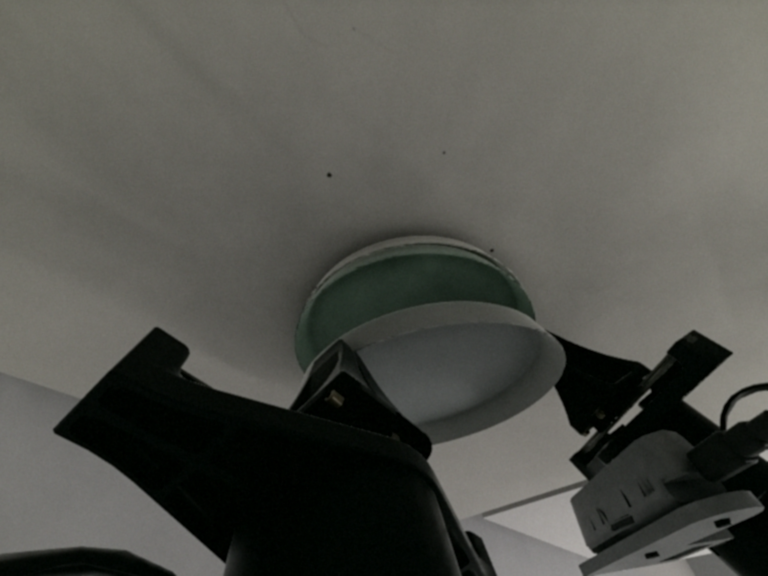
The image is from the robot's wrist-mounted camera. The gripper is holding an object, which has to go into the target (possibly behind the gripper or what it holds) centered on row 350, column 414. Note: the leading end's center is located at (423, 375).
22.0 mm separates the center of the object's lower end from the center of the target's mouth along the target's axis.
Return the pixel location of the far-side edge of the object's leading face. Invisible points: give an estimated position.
(429, 417)

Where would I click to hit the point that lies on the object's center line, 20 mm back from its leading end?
(429, 401)

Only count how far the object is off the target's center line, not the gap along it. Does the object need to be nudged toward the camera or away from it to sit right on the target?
Toward it

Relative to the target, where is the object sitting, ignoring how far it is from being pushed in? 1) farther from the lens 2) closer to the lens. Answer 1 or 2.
1

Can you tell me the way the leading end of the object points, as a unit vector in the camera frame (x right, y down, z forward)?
[-0.15, -0.72, 0.68]

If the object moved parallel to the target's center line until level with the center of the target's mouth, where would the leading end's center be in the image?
(418, 351)

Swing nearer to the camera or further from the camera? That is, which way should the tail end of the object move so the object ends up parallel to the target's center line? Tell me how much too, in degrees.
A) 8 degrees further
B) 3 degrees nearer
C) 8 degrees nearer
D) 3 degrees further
C

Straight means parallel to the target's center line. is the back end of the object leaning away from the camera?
yes

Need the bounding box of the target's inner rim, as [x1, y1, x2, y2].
[296, 253, 531, 411]

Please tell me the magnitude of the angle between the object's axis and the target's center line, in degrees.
9 degrees
